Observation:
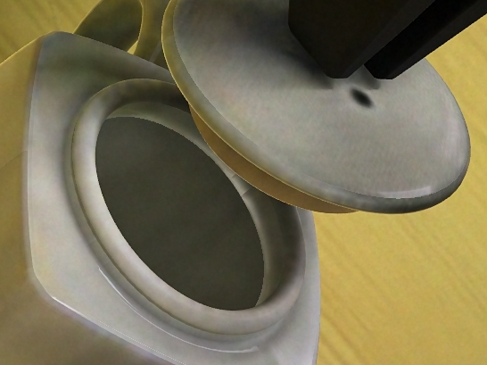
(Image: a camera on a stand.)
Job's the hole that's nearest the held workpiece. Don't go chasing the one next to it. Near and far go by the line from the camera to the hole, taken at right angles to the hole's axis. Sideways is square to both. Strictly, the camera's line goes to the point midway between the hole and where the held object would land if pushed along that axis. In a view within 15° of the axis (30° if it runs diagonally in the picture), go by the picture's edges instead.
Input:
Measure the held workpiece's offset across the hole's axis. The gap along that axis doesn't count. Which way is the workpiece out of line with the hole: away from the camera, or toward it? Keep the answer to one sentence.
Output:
It is out of line away from the camera.
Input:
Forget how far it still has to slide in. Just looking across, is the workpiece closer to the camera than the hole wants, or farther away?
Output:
farther away
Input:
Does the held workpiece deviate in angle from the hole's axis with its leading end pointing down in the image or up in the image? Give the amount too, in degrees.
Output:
Down, 16.3°
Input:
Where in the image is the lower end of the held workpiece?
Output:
(286, 136)
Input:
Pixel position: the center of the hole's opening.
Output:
(196, 199)
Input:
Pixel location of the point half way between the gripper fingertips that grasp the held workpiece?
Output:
(338, 56)
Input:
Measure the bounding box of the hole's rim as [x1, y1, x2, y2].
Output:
[97, 93, 292, 308]
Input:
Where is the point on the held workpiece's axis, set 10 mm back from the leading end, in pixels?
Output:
(314, 92)
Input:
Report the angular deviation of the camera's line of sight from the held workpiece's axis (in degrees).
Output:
57.2°
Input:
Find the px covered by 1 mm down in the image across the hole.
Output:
6.1
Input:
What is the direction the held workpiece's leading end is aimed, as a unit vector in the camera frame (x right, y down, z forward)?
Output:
[-0.40, 0.72, 0.56]
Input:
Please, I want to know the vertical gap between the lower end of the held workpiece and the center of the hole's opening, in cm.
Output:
1.48 cm
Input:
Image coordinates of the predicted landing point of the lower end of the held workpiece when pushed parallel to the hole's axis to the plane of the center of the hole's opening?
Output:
(230, 180)
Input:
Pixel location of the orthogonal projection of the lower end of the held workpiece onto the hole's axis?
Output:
(253, 154)
